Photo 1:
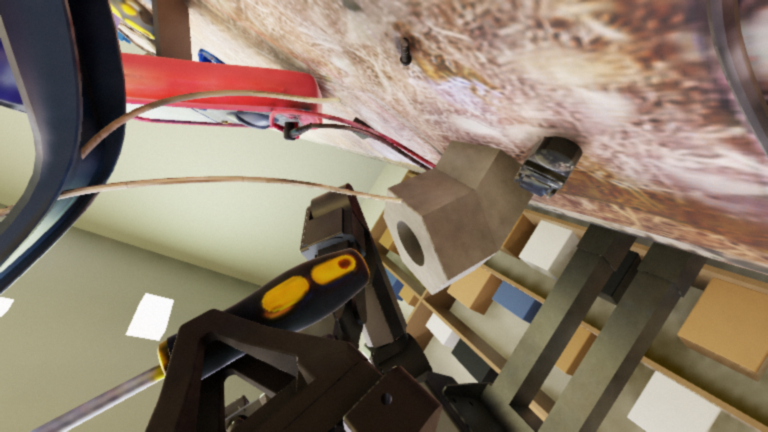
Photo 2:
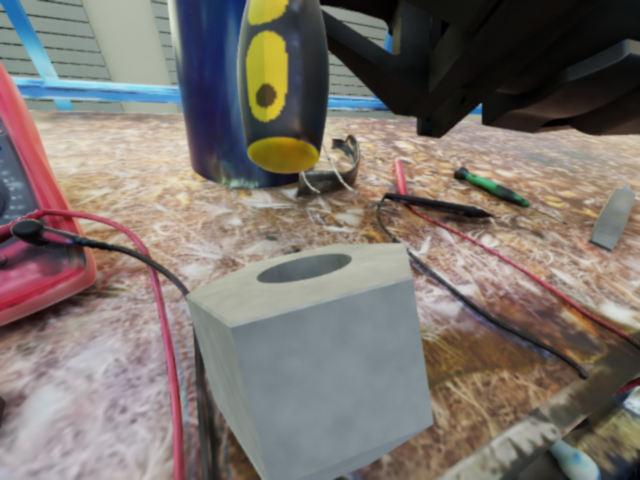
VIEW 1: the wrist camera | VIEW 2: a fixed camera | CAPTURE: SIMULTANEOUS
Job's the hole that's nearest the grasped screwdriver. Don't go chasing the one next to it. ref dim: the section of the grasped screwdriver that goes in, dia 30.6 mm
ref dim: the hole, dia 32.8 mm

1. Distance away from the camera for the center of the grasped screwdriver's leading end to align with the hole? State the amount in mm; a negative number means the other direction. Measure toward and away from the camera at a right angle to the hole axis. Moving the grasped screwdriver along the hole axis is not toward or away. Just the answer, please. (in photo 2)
-4
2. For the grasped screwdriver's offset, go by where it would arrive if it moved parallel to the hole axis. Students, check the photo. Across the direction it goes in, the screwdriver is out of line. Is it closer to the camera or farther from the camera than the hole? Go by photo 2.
Farther
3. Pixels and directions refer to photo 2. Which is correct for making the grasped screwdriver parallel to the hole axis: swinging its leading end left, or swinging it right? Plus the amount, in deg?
11° right
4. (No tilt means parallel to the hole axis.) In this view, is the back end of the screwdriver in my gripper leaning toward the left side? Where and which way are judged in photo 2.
No
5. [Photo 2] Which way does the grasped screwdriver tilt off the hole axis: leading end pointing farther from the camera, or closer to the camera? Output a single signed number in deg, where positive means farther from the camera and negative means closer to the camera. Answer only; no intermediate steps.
-13
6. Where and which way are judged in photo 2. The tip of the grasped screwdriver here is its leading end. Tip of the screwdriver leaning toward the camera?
Yes
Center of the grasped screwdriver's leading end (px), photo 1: (361, 264)
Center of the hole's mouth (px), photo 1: (409, 243)
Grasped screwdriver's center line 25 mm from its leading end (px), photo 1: (325, 283)
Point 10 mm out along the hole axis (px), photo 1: (396, 250)
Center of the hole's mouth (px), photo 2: (304, 266)
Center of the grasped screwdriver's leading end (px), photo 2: (284, 165)
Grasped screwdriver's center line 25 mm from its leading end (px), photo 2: (284, 98)
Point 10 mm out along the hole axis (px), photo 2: (299, 238)
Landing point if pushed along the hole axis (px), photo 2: (304, 264)
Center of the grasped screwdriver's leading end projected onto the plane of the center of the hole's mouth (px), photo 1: (409, 239)
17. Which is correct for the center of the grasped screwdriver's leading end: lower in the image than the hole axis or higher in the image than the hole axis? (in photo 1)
Higher
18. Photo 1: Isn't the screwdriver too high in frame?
Yes
